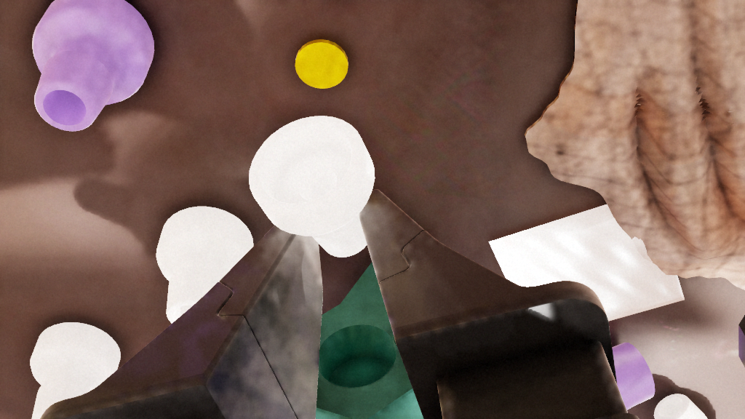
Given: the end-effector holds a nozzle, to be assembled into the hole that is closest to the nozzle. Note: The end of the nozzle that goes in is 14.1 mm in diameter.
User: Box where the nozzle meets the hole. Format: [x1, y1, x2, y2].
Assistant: [150, 19, 550, 419]
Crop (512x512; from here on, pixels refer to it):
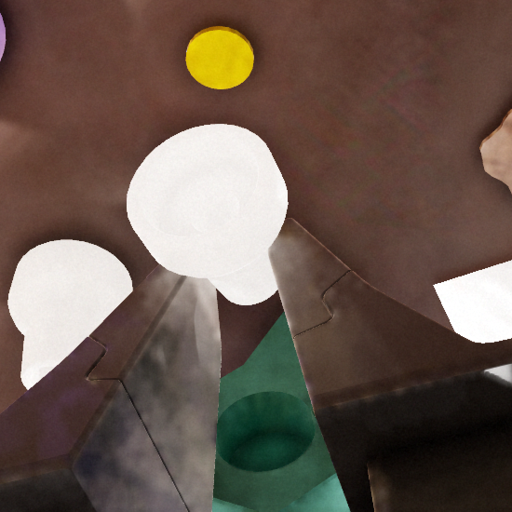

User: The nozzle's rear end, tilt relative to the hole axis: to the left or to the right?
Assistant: Left

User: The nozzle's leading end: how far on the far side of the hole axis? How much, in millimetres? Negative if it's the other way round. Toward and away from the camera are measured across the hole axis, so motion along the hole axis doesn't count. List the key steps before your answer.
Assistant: Leading end at [253, 277], hole at [264, 430]
Gap along the axis ≈ 31.2 mm
Pushed straight in, it lands at [278, 395]
Its miss has a component of 30.2 px further from the camera
Scale that way ≈ 3.91 px/mm
Offset = 30.2 / 3.91 = 7.7 mm
So: 7.7

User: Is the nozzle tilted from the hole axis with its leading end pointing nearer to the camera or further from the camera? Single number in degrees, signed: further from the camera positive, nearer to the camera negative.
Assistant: 14
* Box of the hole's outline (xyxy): [213, 391, 315, 471]
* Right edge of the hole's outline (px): [314, 418]
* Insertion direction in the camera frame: [0.14, 0.76, 0.64]
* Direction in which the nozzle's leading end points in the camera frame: [0.28, 0.54, 0.79]
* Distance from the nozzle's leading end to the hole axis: 8.7 mm
